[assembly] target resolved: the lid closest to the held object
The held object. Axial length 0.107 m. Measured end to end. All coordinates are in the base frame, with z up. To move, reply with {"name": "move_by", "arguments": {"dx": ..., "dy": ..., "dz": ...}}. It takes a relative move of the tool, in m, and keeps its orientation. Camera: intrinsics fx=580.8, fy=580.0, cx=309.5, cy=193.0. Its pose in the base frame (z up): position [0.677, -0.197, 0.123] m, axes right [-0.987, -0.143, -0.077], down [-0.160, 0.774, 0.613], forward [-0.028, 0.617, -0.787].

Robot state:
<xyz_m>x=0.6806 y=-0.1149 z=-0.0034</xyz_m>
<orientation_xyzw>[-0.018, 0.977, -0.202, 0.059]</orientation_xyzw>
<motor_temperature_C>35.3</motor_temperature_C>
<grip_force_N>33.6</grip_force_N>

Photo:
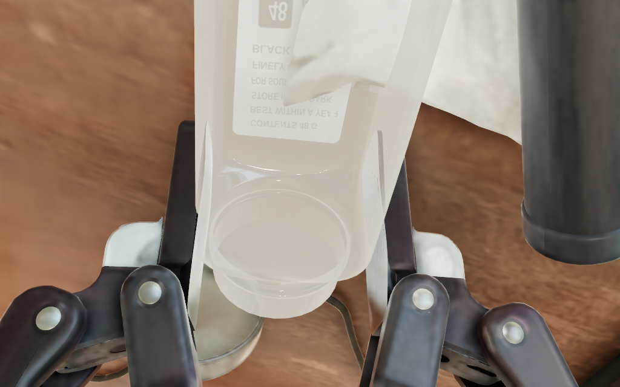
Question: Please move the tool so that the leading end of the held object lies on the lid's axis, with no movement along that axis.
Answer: {"name": "move_by", "arguments": {"dx": 0.0234, "dy": 0.0000, "dz": 0.0018}}
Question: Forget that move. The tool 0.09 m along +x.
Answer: {"name": "move_by", "arguments": {"dx": 0.0900, "dy": 0.0000, "dz": 0.0000}}
